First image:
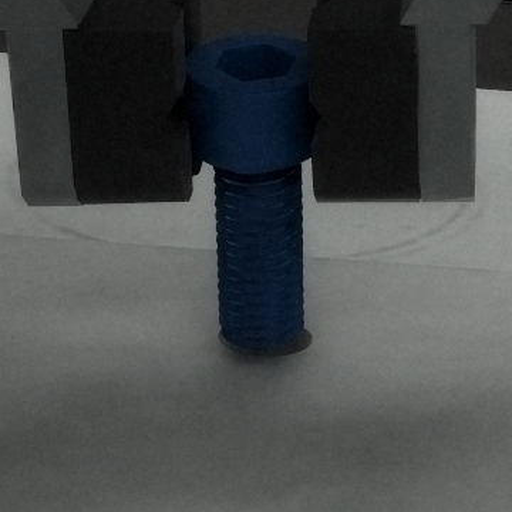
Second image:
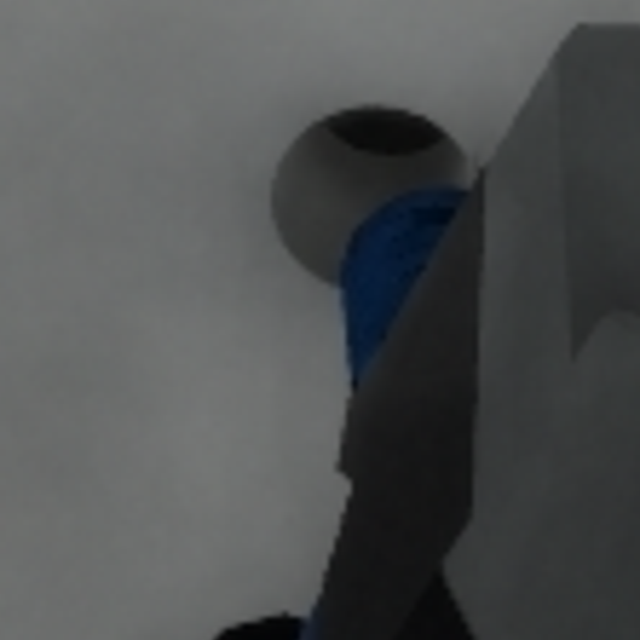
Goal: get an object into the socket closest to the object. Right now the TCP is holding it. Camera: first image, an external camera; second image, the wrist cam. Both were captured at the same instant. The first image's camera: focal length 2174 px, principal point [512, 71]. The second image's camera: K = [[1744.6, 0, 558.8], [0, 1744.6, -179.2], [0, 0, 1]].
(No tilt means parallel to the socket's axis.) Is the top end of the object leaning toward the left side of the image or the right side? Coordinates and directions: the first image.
Left side
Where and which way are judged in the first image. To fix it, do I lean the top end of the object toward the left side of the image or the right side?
Right side
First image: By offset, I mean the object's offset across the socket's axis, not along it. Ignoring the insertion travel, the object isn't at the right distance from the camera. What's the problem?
It's too close to the camera.
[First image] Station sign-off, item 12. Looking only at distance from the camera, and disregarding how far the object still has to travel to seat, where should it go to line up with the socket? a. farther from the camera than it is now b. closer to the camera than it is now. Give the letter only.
a
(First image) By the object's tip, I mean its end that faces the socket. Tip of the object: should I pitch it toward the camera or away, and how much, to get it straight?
Toward, 9°
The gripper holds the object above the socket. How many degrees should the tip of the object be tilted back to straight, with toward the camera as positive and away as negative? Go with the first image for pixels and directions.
+9°
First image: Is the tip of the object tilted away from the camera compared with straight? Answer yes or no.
yes
